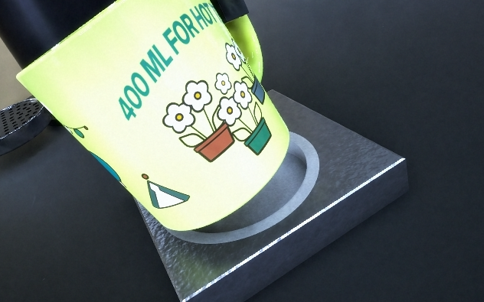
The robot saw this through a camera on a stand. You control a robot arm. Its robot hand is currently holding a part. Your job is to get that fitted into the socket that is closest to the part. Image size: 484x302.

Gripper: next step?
Tilt the part's rear end 13 deg to the right and 6 deg toward the viewer, pivoting on its leading end. Move the part 5.4 mm to the right and 11.8 mm away from the viewer. Then push it straight in.

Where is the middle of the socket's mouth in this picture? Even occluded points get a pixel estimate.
(235, 177)

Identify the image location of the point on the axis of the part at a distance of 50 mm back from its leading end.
(164, 97)

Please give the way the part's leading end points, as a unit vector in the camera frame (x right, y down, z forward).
[0.53, 0.72, 0.45]

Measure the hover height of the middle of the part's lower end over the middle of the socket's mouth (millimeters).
16.8 mm

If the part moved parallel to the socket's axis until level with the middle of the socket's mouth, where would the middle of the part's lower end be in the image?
(231, 192)

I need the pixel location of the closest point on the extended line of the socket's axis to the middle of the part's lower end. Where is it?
(225, 155)
